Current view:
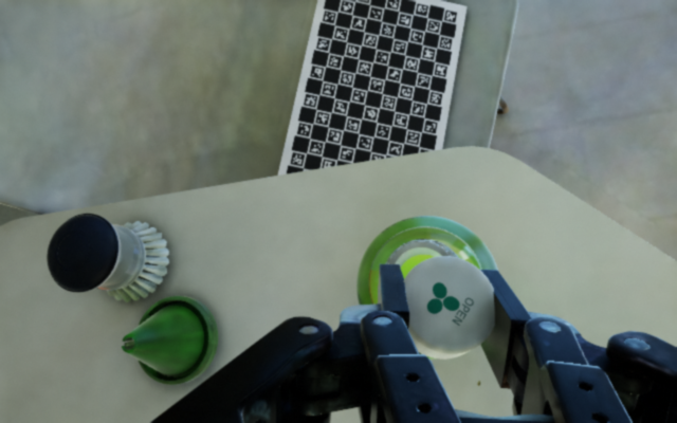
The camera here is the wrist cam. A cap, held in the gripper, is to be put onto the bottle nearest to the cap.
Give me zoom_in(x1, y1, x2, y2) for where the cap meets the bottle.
zoom_in(320, 163, 580, 423)
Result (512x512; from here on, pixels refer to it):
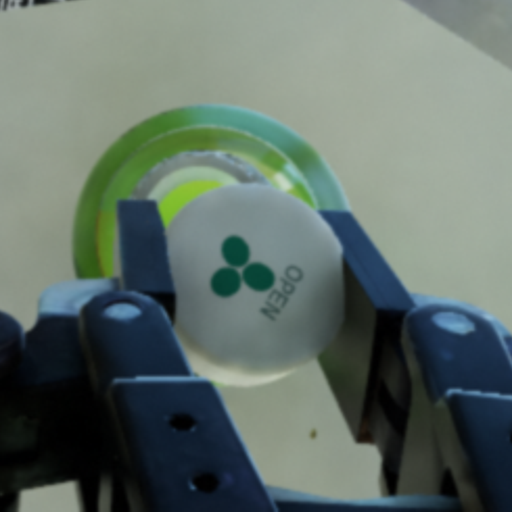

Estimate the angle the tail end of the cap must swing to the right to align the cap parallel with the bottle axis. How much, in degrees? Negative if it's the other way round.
-10.5

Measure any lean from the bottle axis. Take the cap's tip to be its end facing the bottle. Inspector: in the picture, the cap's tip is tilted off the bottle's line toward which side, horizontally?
Left

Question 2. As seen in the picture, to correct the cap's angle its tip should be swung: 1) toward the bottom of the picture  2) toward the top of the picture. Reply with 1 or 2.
2

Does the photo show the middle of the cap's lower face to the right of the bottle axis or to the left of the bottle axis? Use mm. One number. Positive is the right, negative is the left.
5.6

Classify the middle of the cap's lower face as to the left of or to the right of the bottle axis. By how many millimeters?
5.6 mm right

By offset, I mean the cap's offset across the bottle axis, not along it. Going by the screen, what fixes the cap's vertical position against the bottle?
Bring it higher

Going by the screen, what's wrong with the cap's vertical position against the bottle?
It's low
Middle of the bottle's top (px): x=199, y=222
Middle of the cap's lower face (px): x=234, y=294
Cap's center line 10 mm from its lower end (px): x=244, y=283
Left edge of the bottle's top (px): x=129, y=223
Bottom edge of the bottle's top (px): x=201, y=293
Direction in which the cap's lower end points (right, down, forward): [0.02, 0.37, 0.93]
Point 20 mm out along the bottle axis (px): x=194, y=212

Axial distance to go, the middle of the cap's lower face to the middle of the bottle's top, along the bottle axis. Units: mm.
Hard to tell from nearly end-on: about 0 to 15 mm. A look from the side would settle it.
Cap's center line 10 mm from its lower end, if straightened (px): x=233, y=294
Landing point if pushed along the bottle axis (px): x=234, y=295
